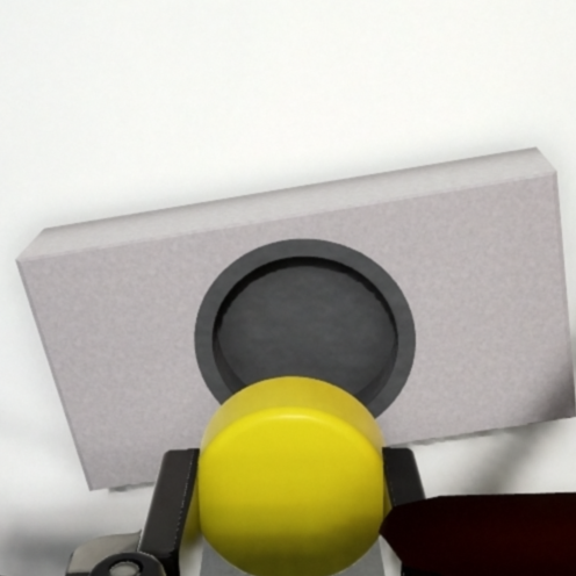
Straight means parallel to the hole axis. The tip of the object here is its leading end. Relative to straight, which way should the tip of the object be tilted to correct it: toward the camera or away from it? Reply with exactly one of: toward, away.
toward
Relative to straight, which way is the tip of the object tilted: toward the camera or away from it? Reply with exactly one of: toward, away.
away
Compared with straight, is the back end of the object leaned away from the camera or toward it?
Toward the camera
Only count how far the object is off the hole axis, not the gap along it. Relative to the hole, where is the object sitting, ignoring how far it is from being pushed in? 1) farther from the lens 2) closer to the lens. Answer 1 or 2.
1
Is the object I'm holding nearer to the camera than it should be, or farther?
It's farther than it should be.
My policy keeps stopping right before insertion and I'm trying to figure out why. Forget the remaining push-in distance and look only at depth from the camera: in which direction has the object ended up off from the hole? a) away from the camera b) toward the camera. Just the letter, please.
a
